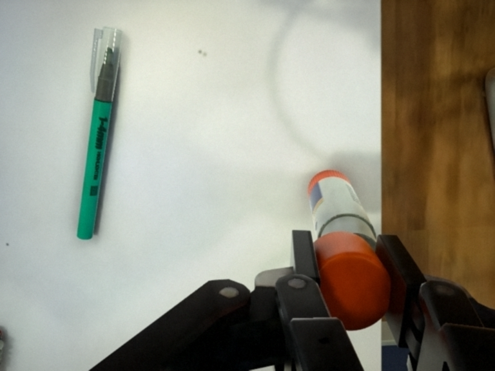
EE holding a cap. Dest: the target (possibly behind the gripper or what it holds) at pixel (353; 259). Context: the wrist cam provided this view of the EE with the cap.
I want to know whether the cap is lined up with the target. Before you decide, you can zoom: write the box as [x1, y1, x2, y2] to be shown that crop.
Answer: [240, 170, 410, 340]
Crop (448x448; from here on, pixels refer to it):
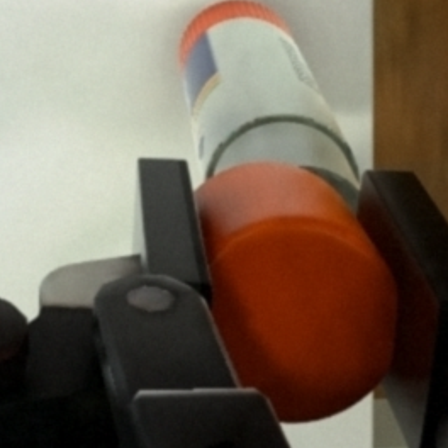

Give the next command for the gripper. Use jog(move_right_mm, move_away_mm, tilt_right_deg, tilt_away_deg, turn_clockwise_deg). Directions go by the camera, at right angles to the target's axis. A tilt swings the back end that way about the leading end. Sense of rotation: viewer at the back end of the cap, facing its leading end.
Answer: jog(5.8, 8.2, -3, 6, 0)

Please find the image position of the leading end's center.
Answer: [263, 253]

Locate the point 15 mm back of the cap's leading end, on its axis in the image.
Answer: [279, 293]

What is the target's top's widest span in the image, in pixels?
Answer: 153

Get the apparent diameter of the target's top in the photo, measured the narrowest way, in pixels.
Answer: 134

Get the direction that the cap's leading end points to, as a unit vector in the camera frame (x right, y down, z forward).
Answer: [0.06, -0.17, 0.98]

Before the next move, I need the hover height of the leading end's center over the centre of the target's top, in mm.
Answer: 18.5

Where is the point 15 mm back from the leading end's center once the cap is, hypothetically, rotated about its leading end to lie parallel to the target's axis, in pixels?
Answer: [277, 306]

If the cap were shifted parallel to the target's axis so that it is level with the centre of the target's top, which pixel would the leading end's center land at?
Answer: [248, 199]

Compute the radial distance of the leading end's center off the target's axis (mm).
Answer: 10.1
